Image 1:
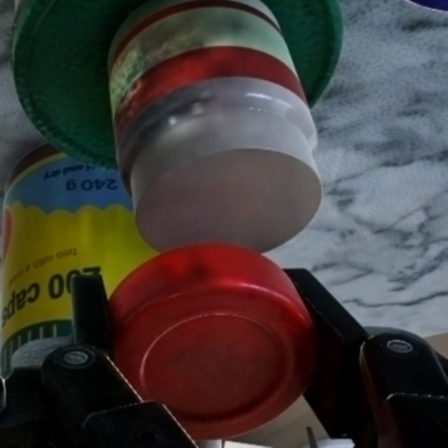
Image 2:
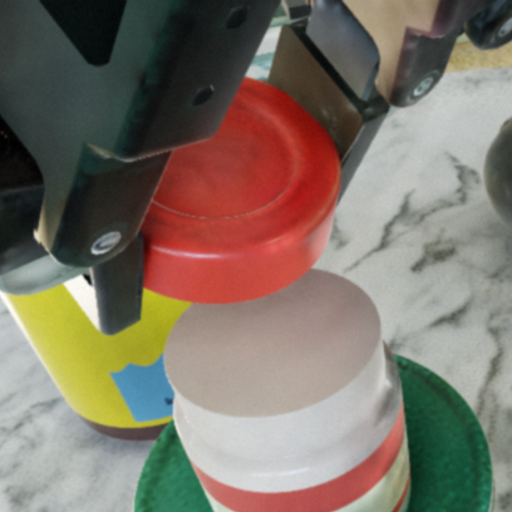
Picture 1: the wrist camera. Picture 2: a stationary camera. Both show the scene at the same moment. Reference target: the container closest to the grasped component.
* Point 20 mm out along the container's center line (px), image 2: [248, 243]
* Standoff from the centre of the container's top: 15.7 mm
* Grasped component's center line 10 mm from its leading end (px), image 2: [212, 167]
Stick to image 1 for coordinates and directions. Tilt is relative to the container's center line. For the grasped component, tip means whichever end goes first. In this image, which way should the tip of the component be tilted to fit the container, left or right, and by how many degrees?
Right, 4 degrees
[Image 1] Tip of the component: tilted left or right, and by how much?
Left by 4°
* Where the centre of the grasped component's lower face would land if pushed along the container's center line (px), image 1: [189, 265]
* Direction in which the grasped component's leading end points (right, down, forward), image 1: [-0.04, -0.49, 0.87]
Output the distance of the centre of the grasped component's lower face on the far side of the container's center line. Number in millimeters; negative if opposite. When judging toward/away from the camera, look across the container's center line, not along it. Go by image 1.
17.8
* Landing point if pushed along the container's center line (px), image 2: [234, 274]
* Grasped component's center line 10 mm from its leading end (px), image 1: [209, 357]
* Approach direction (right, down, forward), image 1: [-0.05, -0.76, 0.65]
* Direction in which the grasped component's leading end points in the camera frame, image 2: [-0.20, 0.50, 0.84]
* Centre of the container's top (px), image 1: [228, 212]
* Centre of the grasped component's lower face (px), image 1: [200, 325]
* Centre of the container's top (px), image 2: [272, 333]
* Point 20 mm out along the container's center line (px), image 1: [247, 293]
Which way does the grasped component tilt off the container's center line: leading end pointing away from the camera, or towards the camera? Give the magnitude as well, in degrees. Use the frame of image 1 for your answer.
20° away
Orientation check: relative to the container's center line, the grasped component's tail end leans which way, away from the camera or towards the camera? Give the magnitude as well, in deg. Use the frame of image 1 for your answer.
20° towards
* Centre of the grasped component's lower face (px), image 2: [214, 207]
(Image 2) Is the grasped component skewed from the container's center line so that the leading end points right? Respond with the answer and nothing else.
No
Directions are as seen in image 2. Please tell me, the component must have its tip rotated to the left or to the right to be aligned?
To the right.
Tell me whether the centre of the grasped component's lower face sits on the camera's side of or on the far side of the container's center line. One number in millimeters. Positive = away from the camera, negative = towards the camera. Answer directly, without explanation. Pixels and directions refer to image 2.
20.4
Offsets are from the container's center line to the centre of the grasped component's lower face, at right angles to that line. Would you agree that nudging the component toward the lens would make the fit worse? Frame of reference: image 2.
No
